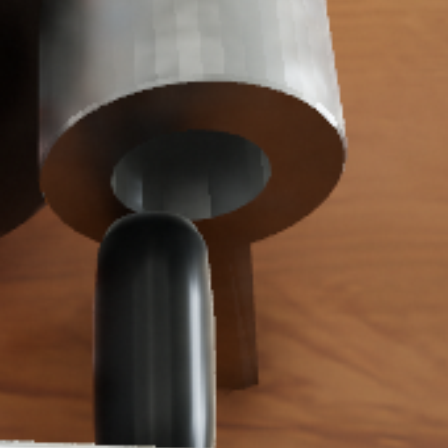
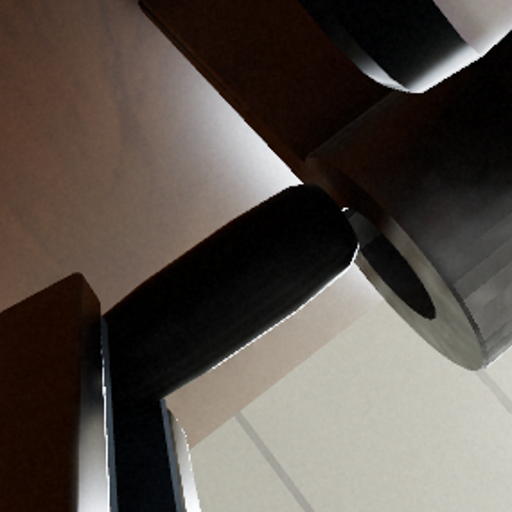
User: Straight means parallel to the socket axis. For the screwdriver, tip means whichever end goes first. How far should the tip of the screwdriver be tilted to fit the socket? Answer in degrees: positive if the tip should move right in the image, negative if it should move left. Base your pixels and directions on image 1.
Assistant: -2°
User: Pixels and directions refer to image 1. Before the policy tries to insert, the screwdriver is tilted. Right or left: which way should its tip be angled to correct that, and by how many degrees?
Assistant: Left, 2 degrees
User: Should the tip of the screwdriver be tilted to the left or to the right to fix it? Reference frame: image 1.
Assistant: The tip should be tilted to the left.
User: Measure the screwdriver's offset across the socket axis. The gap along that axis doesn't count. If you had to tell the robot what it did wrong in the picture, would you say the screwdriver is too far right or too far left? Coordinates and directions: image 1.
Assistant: I'd say it's too far left.
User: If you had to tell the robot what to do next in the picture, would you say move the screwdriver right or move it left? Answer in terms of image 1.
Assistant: I'd say move it right.
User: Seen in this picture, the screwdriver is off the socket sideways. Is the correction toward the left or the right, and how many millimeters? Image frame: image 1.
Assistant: Toward the right, 5.4 mm
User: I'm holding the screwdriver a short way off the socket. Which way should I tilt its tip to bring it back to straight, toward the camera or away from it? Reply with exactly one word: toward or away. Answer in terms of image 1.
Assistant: away
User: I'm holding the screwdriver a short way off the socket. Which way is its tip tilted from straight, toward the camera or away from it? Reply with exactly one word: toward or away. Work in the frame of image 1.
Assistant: toward
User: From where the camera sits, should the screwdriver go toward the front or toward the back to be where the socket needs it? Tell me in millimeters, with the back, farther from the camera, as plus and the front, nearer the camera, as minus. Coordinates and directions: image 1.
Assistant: -8.6 mm
